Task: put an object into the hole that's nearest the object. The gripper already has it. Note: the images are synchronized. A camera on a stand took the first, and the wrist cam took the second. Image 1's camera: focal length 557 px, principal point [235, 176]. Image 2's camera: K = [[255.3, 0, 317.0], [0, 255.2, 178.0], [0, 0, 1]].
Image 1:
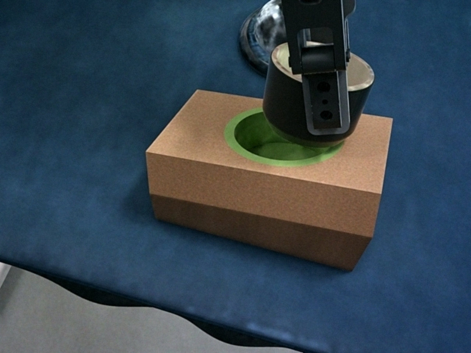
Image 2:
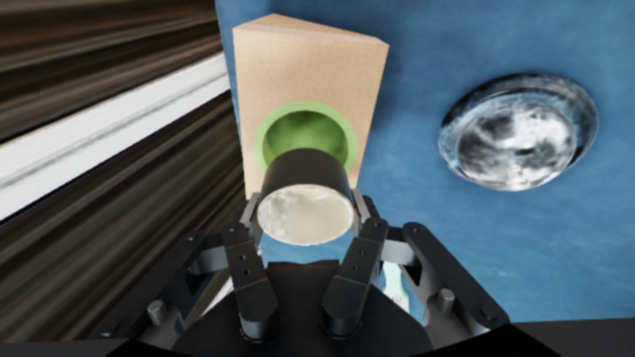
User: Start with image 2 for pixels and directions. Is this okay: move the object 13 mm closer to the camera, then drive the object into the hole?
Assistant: Not yet. Swing the object's rear end 9 deg closer to the camera, pivoting on its leading end. Then make that move, and slide it straight in.

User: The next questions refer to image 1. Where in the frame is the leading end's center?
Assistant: [305, 126]

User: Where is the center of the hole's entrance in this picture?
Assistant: [283, 133]

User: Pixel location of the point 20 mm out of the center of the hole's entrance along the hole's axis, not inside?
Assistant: [285, 104]

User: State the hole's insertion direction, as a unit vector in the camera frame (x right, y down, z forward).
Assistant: [-0.01, 0.82, 0.57]

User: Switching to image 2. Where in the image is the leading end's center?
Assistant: [306, 172]

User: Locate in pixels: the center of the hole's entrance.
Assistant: [305, 152]

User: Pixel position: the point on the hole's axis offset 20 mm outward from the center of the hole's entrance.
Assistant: [305, 167]

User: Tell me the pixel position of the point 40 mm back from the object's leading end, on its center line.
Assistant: [306, 217]

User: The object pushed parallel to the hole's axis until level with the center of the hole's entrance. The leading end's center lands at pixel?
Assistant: [306, 167]

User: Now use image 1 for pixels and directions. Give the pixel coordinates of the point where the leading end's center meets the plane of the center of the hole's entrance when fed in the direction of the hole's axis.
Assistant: [304, 135]
